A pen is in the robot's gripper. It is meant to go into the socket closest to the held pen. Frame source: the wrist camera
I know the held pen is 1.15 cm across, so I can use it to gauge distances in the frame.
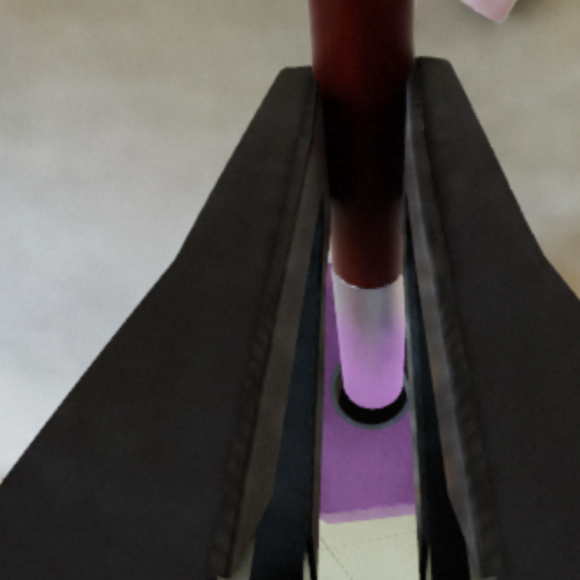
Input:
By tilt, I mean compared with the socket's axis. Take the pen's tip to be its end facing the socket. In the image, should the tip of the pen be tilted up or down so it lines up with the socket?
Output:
up
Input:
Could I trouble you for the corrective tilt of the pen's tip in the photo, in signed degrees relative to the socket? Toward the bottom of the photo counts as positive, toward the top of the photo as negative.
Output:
-12°
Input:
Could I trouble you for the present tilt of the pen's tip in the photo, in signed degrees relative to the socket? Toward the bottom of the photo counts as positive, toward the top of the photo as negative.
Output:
+12°
